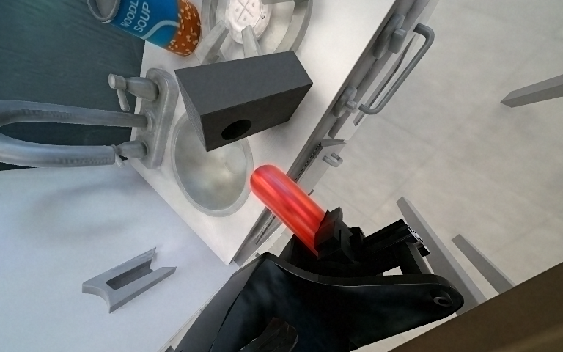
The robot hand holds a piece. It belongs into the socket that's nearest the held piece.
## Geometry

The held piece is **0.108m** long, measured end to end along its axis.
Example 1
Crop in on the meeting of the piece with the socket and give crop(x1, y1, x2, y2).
crop(80, 70, 330, 320)
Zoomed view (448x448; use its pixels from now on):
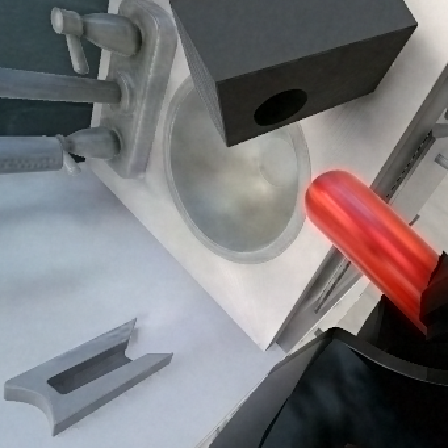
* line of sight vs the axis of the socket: 66°
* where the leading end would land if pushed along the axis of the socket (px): (268, 100)
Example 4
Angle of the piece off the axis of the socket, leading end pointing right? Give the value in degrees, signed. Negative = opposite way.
-15
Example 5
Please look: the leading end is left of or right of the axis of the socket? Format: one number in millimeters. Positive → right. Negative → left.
-2.9
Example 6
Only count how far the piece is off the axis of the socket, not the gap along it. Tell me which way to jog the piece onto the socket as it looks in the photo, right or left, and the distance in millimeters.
Right, 2.9 millimeters
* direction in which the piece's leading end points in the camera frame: [-0.71, -0.70, 0.03]
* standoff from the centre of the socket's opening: 37.9 mm
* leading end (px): (314, 180)
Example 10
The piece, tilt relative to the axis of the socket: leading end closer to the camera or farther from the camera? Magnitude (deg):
0°
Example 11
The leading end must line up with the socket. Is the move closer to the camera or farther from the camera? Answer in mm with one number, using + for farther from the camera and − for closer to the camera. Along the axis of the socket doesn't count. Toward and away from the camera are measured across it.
12.3
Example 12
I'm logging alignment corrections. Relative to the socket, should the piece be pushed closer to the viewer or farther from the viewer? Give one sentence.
It should be pushed farther from the viewer.
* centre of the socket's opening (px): (281, 108)
